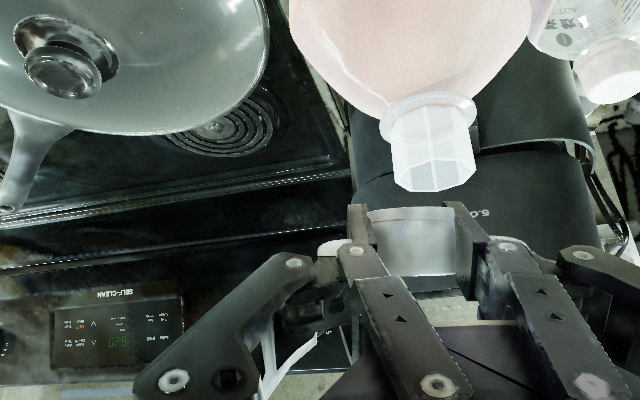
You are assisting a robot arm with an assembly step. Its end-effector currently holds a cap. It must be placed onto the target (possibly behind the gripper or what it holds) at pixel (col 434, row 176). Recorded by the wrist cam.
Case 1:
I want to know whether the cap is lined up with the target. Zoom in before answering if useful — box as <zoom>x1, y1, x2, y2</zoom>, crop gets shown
<zoom>330, 140, 520, 330</zoom>
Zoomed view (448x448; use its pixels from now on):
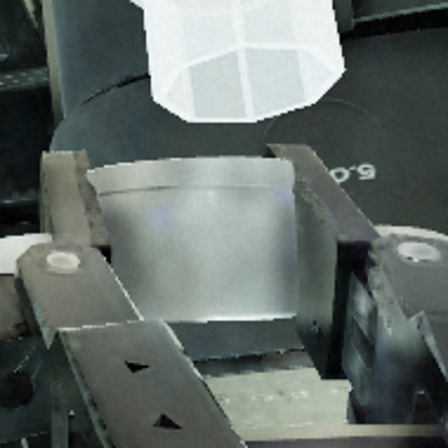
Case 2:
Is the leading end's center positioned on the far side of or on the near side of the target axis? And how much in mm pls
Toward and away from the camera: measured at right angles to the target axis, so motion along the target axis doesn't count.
14.5 mm to the far side
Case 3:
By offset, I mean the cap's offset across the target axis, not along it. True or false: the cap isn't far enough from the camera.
False
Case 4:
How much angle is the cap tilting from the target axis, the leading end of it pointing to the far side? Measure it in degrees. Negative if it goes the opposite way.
-14
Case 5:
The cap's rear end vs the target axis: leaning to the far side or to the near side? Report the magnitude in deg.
14° to the far side
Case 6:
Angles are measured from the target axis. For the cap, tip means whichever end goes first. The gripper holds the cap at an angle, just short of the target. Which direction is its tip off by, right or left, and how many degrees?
Right, 4 degrees
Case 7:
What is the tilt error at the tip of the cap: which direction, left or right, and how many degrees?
Right, 4°
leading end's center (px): (186, 168)
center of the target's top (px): (245, 87)
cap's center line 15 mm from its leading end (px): (192, 264)
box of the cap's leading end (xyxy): [84, 152, 292, 181]
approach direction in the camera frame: [-0.03, -0.91, 0.41]
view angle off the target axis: 64°
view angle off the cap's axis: 83°
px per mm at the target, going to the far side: 3.0
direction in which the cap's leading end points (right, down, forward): [-0.03, -0.99, 0.16]
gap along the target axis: 5.4 mm
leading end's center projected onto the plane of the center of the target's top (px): (182, 136)
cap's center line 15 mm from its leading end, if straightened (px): (197, 260)
